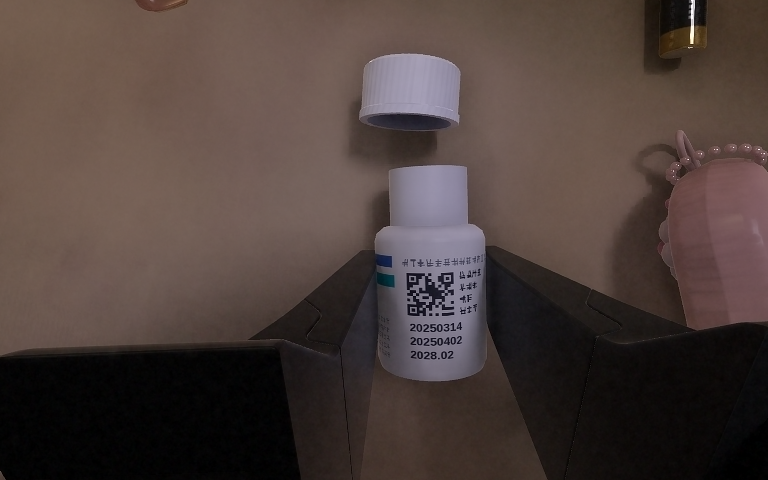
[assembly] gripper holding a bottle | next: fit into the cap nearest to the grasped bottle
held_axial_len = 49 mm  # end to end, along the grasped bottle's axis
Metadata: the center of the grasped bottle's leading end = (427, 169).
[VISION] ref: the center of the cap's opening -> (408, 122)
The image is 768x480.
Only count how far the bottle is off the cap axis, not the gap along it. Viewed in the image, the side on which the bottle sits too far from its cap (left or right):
Right
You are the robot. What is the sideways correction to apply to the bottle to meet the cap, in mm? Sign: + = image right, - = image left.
-5.4 mm
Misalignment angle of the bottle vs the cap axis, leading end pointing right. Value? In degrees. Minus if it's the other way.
-5
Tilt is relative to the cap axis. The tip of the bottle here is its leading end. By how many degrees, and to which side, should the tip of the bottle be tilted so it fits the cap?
5° to the right
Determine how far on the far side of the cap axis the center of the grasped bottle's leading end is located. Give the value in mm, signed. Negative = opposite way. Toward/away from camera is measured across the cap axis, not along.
-3.1
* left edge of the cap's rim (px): (366, 120)
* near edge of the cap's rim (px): (408, 114)
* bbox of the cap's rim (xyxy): [366, 114, 451, 130]
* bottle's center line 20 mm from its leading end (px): (429, 251)
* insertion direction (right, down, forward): [0.06, -0.99, -0.10]
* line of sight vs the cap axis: 80°
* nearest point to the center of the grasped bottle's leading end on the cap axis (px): (405, 169)
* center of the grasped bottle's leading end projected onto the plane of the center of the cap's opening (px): (430, 121)
